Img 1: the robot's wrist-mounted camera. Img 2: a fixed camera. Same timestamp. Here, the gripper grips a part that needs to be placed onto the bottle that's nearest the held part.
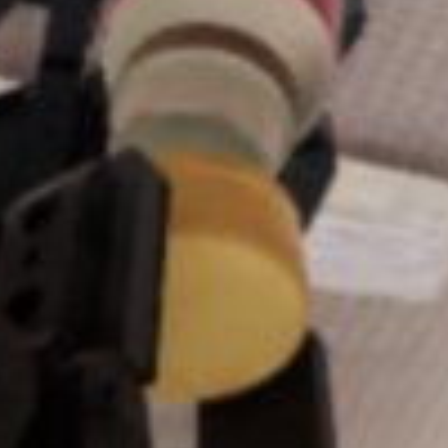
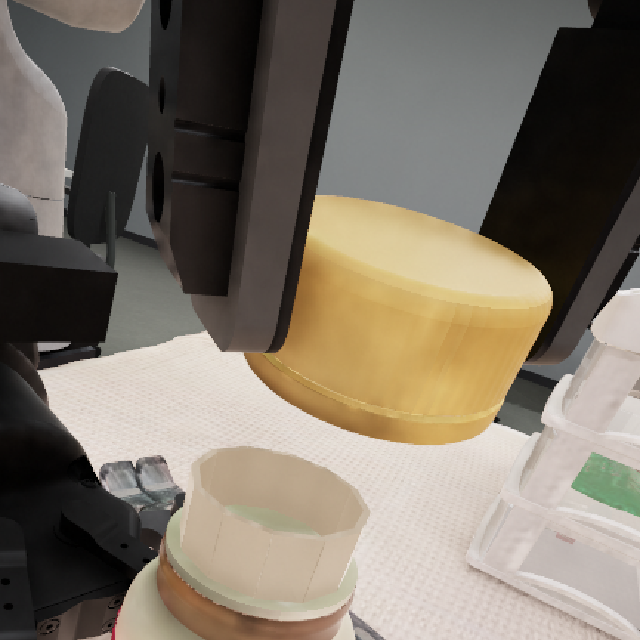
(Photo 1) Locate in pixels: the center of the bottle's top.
(190,173)
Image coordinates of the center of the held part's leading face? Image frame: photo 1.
(183,241)
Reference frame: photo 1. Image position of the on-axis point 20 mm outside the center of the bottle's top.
(172,248)
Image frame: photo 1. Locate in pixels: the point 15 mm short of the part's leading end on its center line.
(185,311)
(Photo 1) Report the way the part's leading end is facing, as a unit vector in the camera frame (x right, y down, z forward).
[-0.06, -0.56, 0.83]
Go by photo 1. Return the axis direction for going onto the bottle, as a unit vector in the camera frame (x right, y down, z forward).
[0.13, -0.56, 0.82]
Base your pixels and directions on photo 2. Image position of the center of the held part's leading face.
(368,369)
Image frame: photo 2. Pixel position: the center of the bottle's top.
(282,487)
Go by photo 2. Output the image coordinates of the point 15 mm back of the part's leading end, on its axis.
(405,267)
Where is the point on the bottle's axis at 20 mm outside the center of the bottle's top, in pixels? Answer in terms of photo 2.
(314,382)
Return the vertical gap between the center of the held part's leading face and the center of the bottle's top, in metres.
0.0253 m
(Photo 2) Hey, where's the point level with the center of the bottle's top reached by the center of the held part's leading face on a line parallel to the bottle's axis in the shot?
(319,507)
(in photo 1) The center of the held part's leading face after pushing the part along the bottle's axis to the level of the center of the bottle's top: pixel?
(205,144)
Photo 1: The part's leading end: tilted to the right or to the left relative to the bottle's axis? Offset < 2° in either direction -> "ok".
left
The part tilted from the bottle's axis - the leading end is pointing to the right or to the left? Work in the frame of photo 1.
left
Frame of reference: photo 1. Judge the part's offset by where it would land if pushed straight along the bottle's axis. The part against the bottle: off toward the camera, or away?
toward the camera
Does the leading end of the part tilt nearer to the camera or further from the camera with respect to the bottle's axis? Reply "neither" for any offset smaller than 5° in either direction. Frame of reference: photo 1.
neither
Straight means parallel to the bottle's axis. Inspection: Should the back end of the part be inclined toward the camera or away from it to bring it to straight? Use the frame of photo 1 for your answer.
The back end should be inclined 2° away from the camera.
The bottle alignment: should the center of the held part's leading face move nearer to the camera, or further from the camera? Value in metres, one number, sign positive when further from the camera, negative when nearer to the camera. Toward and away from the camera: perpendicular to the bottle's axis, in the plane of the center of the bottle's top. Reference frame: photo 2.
0.0031
